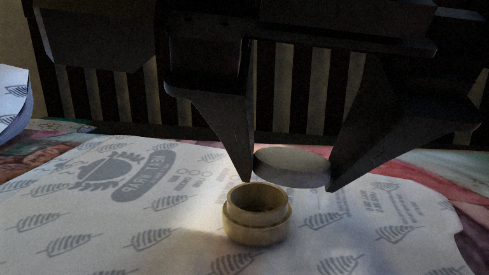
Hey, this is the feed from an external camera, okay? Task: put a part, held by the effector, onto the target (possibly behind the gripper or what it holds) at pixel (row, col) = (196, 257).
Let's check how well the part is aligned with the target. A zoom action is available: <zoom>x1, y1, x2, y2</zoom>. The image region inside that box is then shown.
<zoom>200, 75, 400, 275</zoom>
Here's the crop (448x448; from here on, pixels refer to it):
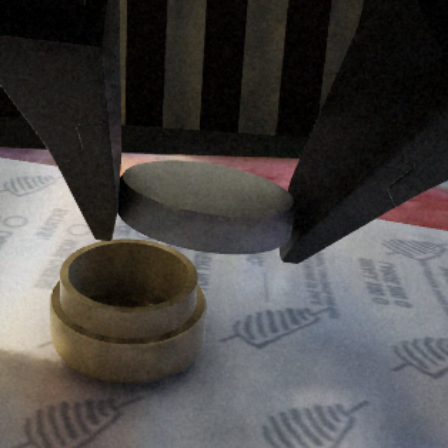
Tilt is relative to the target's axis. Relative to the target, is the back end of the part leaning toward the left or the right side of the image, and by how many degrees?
Toward the right side, 6 degrees
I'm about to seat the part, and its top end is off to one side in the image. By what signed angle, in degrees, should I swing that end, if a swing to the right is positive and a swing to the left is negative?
-6°
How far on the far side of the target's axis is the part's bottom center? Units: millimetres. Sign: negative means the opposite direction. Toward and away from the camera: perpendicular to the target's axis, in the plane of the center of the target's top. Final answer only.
-6.6
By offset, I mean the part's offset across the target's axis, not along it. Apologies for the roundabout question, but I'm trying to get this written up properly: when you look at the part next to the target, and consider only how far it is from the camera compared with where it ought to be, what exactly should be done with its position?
Move it farther from the camera
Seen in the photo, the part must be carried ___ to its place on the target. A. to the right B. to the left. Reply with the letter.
B
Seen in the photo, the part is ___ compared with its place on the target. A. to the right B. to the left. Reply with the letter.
A
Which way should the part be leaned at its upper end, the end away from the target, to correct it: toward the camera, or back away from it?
Toward the camera
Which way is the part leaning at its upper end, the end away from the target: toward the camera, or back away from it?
Back away from it
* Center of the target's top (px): (128, 272)
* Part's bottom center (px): (202, 220)
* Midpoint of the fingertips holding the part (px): (188, 240)
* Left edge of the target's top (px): (59, 269)
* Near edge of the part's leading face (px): (206, 253)
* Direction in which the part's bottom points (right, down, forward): [-0.11, 0.96, 0.25]
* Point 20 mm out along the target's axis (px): (130, 199)
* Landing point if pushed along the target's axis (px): (197, 291)
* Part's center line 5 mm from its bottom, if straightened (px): (203, 200)
